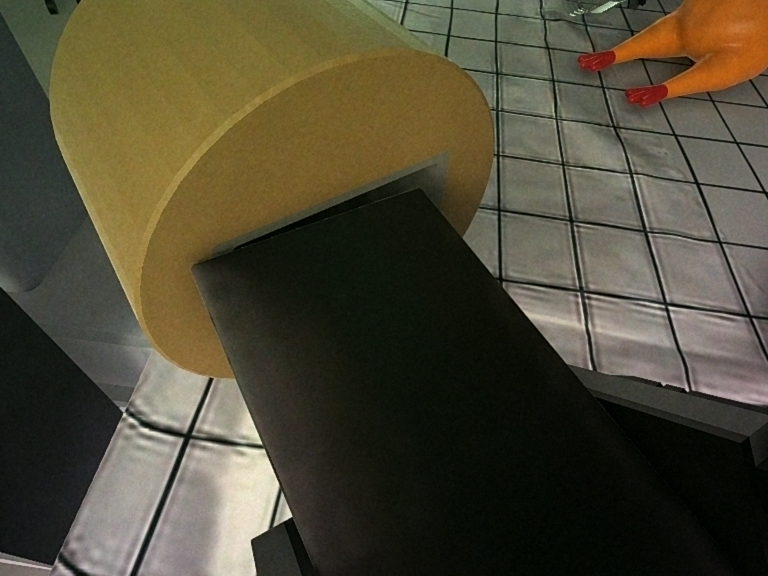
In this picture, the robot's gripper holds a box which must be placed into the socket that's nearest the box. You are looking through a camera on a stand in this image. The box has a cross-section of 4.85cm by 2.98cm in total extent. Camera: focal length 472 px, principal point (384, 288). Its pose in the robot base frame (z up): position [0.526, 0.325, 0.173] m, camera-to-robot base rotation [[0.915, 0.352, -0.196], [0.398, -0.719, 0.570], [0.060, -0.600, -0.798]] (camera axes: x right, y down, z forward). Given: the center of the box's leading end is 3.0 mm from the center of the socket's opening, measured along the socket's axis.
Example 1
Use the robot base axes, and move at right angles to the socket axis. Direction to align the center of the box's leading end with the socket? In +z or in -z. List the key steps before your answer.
Move right ≈ 7.0 mm, along [0.49, 0.78, 0.38]
Move away from the camera ≈ 5.7 mm, along [0.20, 0.33, -0.92]
z: 7.0 × 0.38 + 5.7 × -0.92 = -2.6 mm
Final answer: -z
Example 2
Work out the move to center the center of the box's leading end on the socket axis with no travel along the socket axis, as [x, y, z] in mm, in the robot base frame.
[4.6, 7.4, -2.6]
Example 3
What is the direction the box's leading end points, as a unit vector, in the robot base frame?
[-0.79, 0.61, 0.01]
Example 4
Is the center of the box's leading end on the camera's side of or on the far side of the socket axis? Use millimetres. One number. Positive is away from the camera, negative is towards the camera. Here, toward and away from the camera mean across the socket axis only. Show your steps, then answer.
Leading end at (319, 267), socket at (345, 250)
Gap along the axis ≈ 3.0 mm
Pushed straight in, it lands at (312, 258)
Its miss has a component of 14.8 px towards the camera
Scale that way ≈ 2.57 px/mm
Offset = 14.8 / 2.57 = 5.8 mm
Final answer: -5.8
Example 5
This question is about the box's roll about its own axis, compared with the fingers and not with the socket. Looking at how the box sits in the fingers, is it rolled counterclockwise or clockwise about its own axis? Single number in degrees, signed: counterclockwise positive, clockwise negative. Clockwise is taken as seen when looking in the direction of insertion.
1
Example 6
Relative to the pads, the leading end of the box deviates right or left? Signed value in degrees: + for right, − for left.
0
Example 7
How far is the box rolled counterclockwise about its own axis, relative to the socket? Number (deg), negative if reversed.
1
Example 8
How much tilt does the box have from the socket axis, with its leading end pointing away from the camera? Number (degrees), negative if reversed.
2
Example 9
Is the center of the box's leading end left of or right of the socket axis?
left
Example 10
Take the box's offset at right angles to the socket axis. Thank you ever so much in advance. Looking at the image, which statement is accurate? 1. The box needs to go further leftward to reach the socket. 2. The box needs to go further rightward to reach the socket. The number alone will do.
2
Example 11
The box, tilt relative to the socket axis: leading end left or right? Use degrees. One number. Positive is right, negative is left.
5
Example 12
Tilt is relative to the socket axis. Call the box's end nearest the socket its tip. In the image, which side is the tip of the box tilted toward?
Right
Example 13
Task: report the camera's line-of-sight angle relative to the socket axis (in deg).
56
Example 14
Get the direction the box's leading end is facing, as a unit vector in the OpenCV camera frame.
[-0.48, -0.72, 0.50]
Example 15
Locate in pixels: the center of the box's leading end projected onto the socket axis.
(353, 259)
